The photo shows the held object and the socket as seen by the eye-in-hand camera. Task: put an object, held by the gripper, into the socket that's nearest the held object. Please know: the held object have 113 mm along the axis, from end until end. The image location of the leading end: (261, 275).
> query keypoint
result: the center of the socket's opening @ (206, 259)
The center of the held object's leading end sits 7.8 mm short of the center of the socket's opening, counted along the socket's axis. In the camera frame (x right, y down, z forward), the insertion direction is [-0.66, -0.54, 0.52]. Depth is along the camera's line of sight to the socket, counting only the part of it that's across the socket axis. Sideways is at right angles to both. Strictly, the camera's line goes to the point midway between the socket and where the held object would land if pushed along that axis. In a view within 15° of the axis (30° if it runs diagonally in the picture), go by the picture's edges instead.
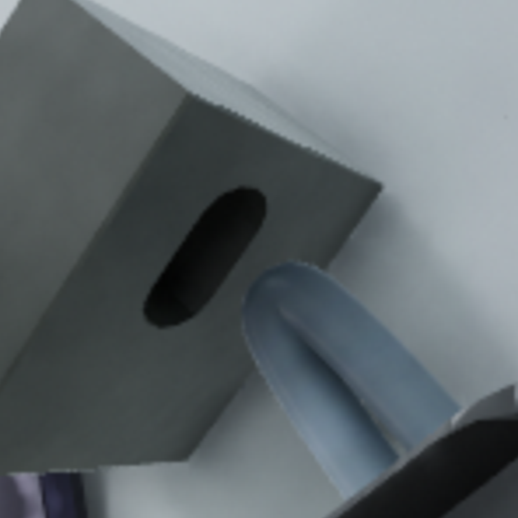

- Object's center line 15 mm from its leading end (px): (328, 360)
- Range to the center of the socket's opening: 13.6 cm
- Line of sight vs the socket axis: 60 degrees
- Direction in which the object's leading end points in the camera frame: [-0.59, -0.72, 0.38]
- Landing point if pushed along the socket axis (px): (223, 241)
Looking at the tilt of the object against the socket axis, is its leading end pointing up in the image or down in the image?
Up
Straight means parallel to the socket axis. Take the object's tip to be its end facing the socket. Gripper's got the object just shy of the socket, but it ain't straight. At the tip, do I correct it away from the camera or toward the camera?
Away
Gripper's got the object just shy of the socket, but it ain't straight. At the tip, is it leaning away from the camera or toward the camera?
Toward
